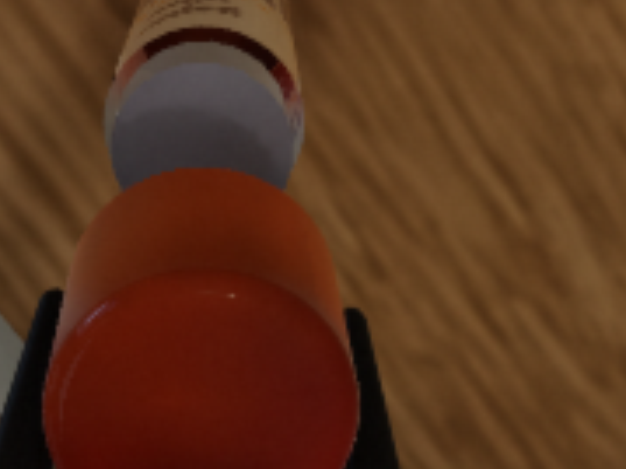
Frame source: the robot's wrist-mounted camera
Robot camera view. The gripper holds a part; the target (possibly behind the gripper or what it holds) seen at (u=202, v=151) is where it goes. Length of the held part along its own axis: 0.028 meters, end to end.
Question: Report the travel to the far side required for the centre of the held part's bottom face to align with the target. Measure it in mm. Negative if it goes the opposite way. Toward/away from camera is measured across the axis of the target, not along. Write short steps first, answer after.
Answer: Leading end at (202, 293), target at (202, 151)
Gap along the axis ≈ 31.6 mm
Pushed straight on, it lands at (204, 191)
Its miss has a component of 39.4 px to the far side
Scale that way ≈ 7.94 px/mm
Offset = 39.4 / 7.94 = 5.0 mm
So: -5.0

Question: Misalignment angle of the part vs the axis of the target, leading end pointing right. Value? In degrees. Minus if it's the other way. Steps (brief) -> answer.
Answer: Leading end at (202, 293)
20 mm back along its center line: (206, 383)
If it were straight, that would be at (200, 383)
The difference has a component of 5.8 px right
At about 11.47 px/mm, that's 5.8 / 11.47 = 0.5 mm
Its tail end leans asin(0.5 / 20) = 1° that way, so its leading end points left
So: -1
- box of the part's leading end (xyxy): [67, 166, 335, 412]
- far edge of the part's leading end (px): (200, 413)
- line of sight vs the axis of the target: 17 deg
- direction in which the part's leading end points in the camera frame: [-0.05, -0.37, 0.93]
